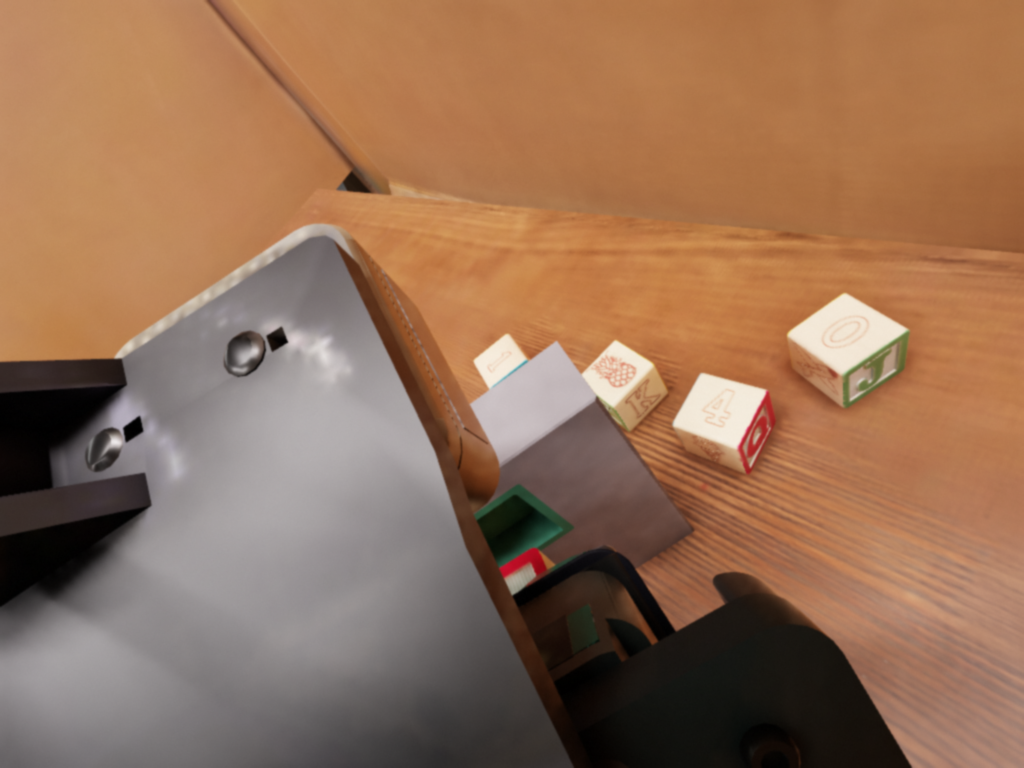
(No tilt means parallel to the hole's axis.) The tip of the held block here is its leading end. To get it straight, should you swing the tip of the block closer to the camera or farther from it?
closer
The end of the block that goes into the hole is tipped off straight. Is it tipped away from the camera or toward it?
away
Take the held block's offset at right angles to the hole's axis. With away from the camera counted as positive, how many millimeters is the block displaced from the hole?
2.7 mm
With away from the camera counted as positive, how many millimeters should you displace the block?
-2.7 mm
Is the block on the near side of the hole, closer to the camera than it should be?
No
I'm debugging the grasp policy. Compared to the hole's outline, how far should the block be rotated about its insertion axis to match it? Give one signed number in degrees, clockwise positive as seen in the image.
-4.4°
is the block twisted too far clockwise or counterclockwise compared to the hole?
clockwise
